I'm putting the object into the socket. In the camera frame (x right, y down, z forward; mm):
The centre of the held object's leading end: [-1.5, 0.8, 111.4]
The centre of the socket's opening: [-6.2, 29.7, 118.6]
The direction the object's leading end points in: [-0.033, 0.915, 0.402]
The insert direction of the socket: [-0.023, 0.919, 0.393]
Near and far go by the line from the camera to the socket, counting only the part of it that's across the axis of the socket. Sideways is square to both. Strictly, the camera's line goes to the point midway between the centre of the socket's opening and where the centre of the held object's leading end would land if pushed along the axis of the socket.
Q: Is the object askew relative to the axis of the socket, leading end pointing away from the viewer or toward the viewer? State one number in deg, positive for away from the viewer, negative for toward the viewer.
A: 0.6
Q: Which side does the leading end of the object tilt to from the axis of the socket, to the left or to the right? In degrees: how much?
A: Left, 0.6°
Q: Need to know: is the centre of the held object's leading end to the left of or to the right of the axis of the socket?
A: Right
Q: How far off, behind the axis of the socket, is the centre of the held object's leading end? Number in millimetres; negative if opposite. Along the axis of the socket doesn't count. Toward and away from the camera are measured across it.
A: 4.6
